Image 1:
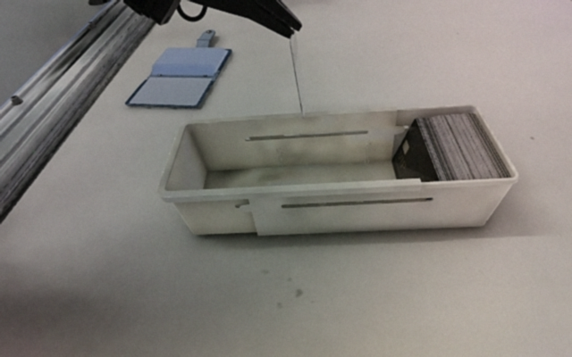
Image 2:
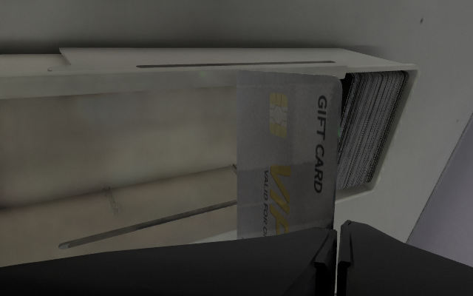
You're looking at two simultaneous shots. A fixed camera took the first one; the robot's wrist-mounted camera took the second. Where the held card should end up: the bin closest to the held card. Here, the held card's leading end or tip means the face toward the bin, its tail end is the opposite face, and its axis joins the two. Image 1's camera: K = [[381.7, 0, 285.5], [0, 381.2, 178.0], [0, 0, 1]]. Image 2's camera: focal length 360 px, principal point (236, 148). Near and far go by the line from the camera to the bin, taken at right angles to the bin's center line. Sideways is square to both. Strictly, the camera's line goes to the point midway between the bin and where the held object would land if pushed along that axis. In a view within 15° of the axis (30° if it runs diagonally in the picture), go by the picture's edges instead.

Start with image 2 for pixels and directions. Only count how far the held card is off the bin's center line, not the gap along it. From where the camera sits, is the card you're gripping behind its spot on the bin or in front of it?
In front
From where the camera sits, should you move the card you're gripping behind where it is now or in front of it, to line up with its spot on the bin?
Behind
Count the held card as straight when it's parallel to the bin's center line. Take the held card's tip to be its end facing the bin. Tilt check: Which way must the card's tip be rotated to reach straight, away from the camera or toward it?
The tip must be rotated 16° toward the camera.
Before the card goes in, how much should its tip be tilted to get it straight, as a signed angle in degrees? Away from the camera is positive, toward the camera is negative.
-16°
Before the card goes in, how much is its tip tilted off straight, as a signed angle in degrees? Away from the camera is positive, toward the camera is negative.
+16°
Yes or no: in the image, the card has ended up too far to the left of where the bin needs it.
Yes
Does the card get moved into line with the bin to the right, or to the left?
right
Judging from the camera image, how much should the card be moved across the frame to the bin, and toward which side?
3 mm toward the right
